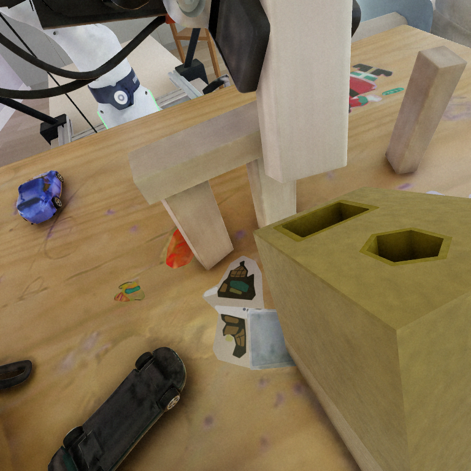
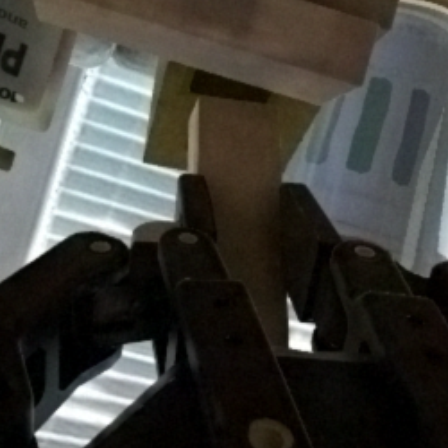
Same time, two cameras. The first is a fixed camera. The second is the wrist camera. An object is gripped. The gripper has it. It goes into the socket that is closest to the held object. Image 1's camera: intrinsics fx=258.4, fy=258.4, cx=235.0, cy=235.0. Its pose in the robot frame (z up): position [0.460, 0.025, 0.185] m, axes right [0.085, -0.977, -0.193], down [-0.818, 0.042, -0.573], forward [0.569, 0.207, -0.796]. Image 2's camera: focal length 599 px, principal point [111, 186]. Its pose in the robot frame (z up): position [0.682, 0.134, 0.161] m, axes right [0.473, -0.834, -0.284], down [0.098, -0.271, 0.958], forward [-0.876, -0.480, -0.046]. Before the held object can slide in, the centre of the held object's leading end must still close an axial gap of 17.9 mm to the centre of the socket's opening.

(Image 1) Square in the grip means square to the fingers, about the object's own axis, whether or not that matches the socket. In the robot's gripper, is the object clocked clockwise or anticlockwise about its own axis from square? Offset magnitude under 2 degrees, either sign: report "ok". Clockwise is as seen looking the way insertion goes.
clockwise
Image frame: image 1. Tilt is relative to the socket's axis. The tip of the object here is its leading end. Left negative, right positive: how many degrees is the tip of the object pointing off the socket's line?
-9°
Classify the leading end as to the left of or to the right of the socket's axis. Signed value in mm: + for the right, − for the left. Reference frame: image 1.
-3.0
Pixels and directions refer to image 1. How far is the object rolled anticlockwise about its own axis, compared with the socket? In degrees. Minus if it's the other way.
-1
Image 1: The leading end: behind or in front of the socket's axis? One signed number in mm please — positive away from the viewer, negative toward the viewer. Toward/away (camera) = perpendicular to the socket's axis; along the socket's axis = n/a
3.3
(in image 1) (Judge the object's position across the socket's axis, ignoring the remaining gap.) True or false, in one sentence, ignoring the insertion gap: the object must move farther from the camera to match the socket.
False, it must not move farther from the camera.
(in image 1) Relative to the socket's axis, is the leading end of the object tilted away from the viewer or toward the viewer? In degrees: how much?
away, 6 degrees
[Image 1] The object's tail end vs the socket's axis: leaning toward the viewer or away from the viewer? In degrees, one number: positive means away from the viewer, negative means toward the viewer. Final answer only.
-6
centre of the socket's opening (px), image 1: [322, 218]
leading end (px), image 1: [304, 170]
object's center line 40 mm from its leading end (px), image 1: [298, 33]
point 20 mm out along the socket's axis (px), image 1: [312, 164]
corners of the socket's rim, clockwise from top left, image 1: [279, 226], [338, 202], [370, 209], [302, 237]
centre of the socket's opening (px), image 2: [233, 81]
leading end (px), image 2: [232, 112]
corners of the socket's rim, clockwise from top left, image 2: [199, 55], [281, 70], [265, 106], [188, 92]
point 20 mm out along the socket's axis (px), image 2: [231, 126]
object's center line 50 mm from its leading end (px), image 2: [233, 265]
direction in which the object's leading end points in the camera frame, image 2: [0.08, -0.90, 0.42]
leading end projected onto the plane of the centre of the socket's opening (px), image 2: [234, 72]
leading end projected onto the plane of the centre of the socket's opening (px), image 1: [313, 216]
